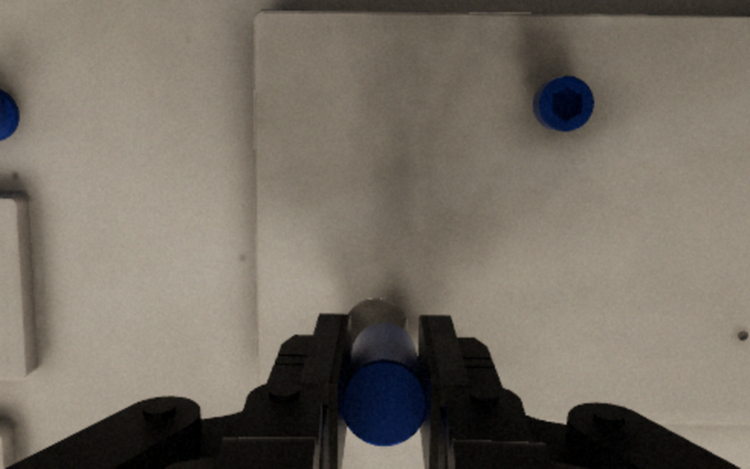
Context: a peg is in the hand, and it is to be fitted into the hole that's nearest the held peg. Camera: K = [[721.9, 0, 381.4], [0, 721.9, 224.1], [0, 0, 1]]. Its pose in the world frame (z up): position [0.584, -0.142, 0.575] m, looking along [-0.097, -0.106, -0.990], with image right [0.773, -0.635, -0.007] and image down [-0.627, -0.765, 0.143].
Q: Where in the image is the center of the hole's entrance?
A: (376, 329)
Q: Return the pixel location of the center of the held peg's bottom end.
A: (383, 354)
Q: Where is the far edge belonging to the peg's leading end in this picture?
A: (382, 386)
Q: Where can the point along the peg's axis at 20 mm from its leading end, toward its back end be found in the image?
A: (384, 370)
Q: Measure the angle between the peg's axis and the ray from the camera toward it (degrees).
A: 10.6
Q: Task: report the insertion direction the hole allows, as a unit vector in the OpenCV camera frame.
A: [0.01, -0.14, 0.99]
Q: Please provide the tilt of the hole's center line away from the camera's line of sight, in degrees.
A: 16.6
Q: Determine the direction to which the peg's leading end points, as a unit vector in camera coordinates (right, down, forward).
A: [0.00, -0.01, 1.00]
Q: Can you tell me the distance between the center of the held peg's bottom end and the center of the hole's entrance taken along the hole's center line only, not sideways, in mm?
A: 7.8
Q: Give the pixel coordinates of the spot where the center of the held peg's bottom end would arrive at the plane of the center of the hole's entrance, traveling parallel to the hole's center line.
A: (384, 344)
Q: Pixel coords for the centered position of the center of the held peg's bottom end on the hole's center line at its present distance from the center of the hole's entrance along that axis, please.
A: (375, 338)
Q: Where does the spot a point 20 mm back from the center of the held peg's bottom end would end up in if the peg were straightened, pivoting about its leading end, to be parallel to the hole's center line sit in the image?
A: (383, 382)
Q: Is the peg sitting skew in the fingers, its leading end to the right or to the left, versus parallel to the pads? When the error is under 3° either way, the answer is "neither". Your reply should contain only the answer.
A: neither
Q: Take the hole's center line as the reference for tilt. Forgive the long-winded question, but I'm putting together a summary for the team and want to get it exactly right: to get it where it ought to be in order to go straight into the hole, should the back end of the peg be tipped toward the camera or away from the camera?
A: Away
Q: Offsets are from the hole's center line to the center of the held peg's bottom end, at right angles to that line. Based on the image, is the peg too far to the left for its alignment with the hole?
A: No
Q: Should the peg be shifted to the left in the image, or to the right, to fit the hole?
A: It should be shifted to the left.
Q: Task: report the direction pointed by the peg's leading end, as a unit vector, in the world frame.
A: [-0.09, -0.10, -0.99]
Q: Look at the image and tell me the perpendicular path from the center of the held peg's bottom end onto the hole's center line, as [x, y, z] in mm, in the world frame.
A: [0.9, 4.5, 0.0]
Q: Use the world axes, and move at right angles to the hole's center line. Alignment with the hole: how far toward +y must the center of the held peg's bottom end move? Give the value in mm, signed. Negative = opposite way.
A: 4.5
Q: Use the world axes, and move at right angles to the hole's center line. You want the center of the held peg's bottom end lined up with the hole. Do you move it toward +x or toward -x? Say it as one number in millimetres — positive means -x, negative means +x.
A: -0.9
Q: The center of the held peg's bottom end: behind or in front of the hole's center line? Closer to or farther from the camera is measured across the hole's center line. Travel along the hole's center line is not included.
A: Behind
